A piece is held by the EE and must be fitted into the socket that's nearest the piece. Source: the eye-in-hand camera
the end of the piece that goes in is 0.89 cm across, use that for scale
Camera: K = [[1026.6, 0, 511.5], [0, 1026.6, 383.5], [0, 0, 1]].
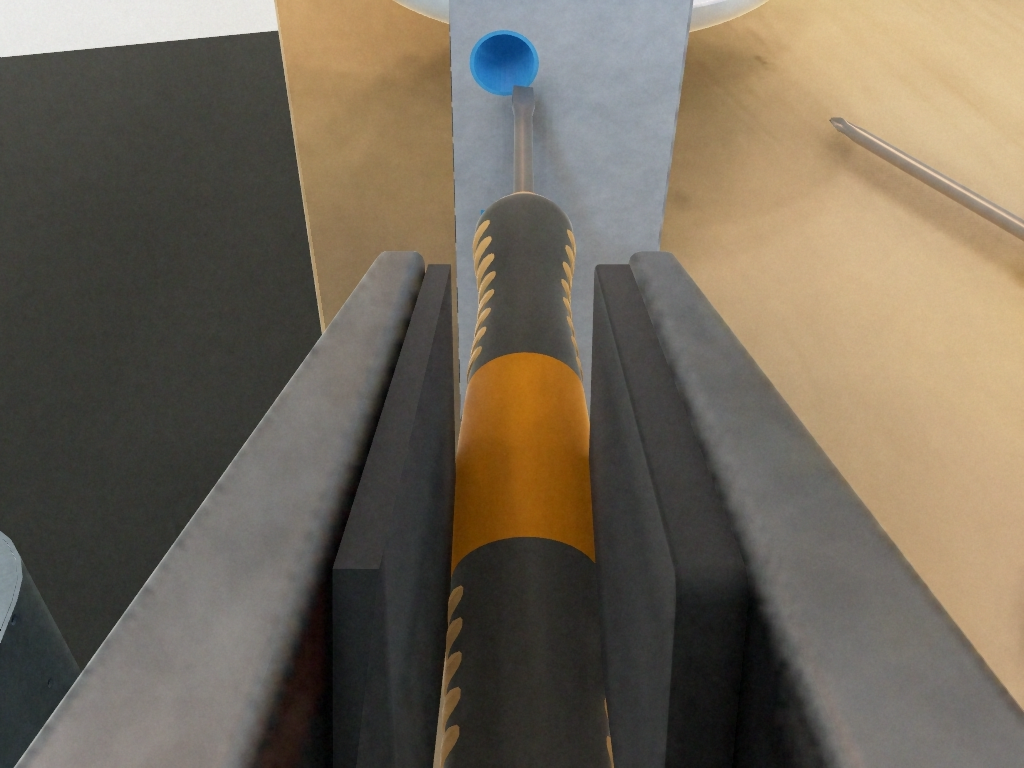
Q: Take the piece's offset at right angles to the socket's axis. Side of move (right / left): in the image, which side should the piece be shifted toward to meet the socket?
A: Left
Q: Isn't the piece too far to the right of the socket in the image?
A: Yes
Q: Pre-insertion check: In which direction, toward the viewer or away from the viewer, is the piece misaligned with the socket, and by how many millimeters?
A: Away from the viewer, 2.5 mm
